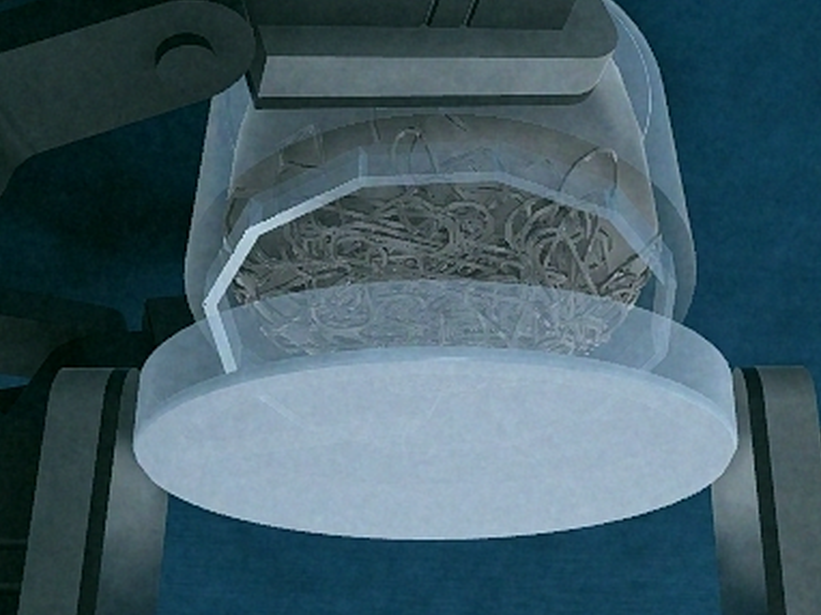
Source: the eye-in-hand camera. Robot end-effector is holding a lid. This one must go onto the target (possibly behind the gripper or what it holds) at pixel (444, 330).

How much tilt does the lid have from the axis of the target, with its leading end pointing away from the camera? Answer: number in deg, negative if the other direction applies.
-13.4
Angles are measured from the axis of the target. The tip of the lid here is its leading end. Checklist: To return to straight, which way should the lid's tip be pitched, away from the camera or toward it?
The tip should be pitched 13.4° away from the camera.
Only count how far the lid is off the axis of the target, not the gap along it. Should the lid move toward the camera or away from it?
away
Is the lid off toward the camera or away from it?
toward
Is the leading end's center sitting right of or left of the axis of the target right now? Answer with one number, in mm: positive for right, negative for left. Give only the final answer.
-0.5
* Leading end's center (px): x=440, y=403
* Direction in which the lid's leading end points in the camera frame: [-0.03, -0.91, 0.42]
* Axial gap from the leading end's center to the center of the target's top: 13.9 mm
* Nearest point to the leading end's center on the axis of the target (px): x=445, y=434
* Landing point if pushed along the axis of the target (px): x=439, y=297
